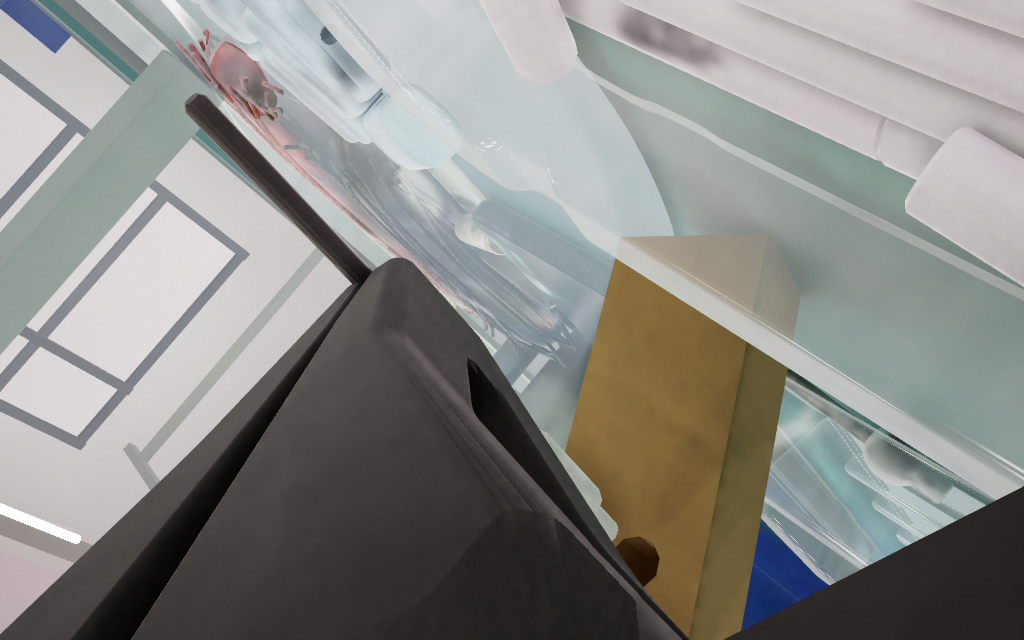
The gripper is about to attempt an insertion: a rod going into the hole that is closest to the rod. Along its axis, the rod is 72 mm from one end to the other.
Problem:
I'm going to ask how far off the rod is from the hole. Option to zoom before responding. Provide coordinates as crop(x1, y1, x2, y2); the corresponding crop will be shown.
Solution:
crop(580, 480, 710, 610)
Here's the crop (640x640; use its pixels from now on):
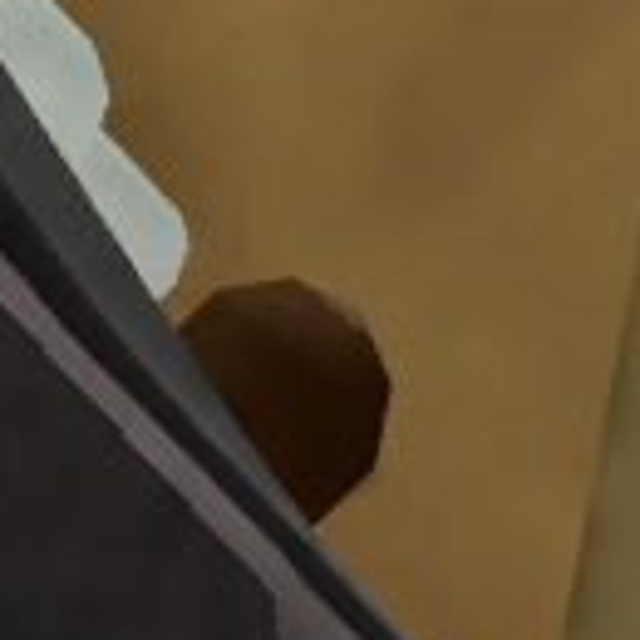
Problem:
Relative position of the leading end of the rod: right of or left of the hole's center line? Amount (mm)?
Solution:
0.5 mm left
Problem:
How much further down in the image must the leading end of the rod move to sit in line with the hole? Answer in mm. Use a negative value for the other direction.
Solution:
1.7
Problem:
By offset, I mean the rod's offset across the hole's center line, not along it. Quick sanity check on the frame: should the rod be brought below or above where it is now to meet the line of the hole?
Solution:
Below
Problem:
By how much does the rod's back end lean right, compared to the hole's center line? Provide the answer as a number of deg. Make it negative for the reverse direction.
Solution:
-6
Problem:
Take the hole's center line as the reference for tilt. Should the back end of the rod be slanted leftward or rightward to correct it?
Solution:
It should be slanted rightward.
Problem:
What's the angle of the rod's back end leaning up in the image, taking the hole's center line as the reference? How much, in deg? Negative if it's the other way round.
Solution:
14
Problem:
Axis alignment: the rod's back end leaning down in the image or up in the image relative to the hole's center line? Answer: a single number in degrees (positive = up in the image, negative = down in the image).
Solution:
14
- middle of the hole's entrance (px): (264, 406)
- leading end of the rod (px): (141, 268)
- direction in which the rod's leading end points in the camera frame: [0.54, 0.63, 0.56]
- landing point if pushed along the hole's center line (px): (241, 345)
